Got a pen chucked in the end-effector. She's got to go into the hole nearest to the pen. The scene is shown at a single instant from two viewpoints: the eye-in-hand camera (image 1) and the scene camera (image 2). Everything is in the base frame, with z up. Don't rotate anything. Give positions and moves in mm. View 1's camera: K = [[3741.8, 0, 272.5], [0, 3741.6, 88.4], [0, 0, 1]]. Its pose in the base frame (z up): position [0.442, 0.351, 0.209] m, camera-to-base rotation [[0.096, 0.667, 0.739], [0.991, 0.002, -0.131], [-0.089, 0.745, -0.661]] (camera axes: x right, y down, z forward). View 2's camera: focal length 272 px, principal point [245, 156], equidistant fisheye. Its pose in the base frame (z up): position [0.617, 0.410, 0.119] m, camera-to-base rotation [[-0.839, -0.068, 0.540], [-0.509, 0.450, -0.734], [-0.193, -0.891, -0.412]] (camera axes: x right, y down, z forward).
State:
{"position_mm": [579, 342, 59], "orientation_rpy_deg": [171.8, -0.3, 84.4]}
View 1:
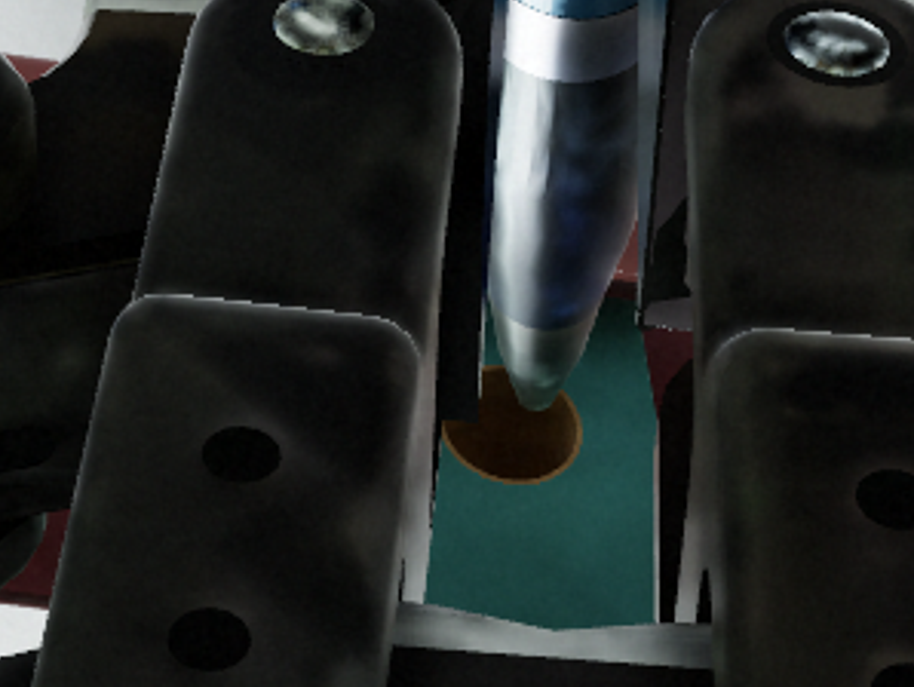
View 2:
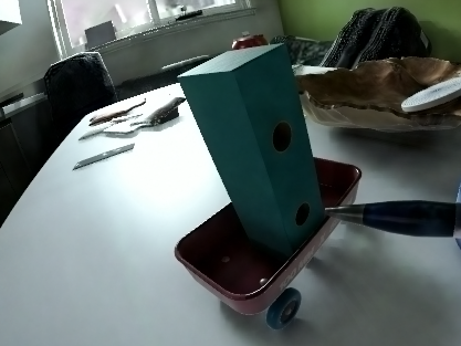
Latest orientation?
[171.8, -0.3, 84.4]
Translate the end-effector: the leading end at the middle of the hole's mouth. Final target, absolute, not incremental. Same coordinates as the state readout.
[589, 340, 54]
